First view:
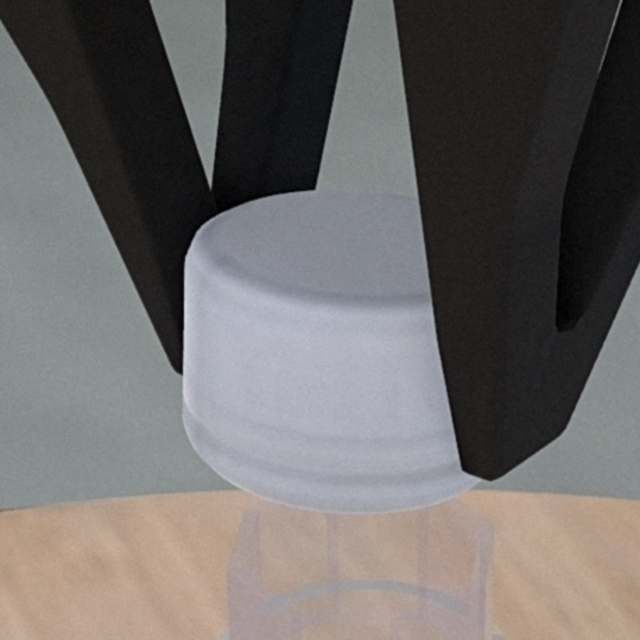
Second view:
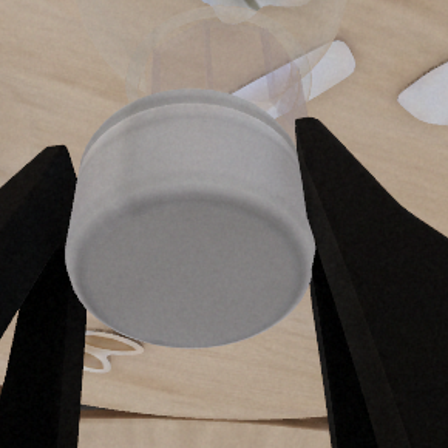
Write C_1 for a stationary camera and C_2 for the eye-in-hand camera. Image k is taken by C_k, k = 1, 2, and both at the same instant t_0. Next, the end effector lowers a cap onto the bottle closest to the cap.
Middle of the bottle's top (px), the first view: (361, 547)
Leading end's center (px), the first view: (345, 445)
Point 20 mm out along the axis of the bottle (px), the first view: (358, 370)
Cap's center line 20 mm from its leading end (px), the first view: (357, 257)
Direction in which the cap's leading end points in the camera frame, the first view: [-0.06, 0.89, 0.45]
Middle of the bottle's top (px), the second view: (225, 152)
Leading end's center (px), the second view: (190, 170)
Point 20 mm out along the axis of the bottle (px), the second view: (231, 254)
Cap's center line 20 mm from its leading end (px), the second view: (190, 271)
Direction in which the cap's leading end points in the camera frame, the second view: [0.09, -0.64, 0.76]
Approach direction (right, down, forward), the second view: [0.07, -0.73, 0.68]
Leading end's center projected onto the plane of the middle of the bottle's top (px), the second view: (190, 134)
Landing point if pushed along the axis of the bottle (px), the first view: (347, 509)
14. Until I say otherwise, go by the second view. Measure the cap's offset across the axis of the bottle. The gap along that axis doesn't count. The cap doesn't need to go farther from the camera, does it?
Yes, it does.
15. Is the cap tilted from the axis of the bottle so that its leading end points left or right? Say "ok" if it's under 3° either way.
ok
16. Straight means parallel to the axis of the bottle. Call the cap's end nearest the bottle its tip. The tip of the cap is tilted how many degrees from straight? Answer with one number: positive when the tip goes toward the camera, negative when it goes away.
-7°
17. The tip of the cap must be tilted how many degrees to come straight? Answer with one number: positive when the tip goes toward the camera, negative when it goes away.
+7°
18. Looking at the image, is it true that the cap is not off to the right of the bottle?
Yes
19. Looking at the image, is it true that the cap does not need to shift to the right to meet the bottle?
No
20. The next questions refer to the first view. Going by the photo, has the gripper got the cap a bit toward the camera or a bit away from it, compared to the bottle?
A bit away from the camera, 6.8 mm.
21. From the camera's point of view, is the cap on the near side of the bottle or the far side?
The far side.
